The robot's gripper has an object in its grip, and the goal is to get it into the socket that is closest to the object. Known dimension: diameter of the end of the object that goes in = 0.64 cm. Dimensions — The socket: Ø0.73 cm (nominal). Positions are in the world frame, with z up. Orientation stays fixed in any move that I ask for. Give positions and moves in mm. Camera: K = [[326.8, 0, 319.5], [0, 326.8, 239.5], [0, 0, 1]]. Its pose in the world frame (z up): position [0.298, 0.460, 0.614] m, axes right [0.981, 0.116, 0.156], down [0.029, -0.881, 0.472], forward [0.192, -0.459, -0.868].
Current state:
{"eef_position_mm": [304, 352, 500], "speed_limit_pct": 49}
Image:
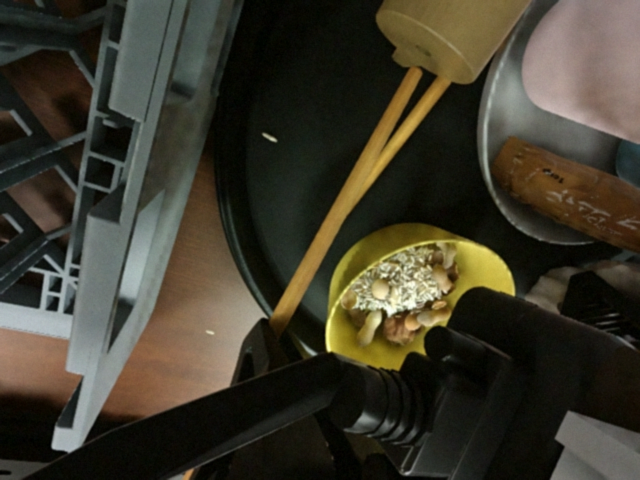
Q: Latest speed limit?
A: 49%
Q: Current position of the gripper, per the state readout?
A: [304, 352, 500]
